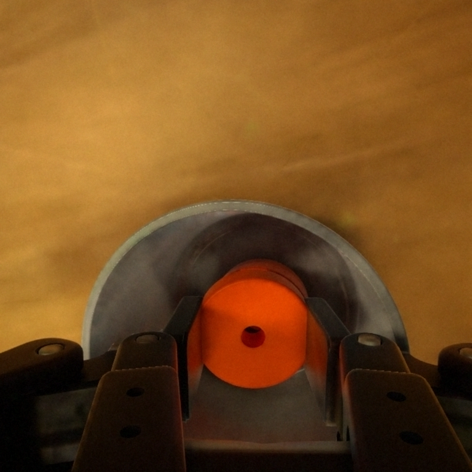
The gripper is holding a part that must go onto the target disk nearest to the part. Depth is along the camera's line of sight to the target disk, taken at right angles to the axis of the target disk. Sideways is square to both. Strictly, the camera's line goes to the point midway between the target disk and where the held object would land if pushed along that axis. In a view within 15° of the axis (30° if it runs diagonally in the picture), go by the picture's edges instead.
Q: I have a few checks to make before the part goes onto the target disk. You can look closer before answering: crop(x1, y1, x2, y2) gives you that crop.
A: crop(170, 230, 360, 420)
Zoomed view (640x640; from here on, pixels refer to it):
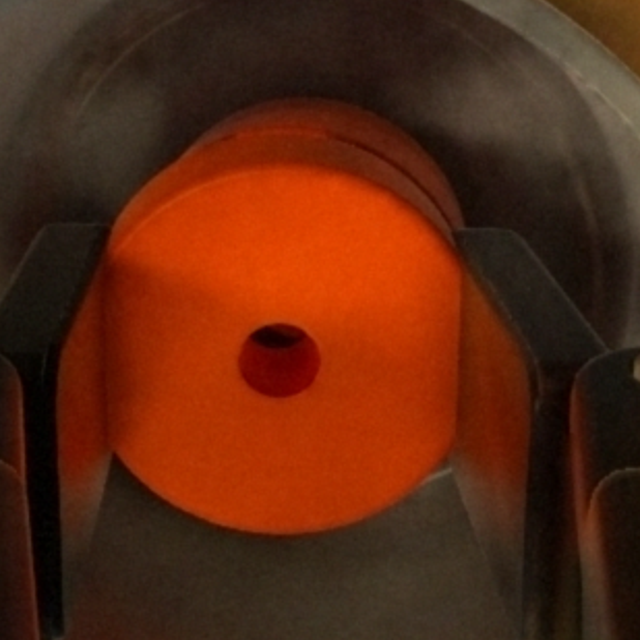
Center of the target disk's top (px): (290, 303)
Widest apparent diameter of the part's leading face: 376 px
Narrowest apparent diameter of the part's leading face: 347 px
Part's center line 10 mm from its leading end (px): (282, 357)
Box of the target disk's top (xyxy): [119, 129, 471, 470]
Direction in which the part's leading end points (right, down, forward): [0.02, -0.22, 0.97]
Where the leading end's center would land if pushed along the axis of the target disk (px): (288, 288)
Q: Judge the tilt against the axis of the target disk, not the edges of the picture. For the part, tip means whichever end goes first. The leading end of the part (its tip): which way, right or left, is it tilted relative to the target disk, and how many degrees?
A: Left, 11°
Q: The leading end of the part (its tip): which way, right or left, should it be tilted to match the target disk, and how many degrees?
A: Right, 11°
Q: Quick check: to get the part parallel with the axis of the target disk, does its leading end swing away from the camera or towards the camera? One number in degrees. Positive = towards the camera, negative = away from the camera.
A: -1
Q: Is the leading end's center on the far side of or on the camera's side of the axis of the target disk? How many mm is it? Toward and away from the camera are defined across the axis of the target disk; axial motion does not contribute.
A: 1.5 mm to the camera's side
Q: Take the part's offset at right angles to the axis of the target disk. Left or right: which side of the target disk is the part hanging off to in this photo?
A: left
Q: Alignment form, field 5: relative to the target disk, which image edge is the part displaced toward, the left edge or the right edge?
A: Left edge
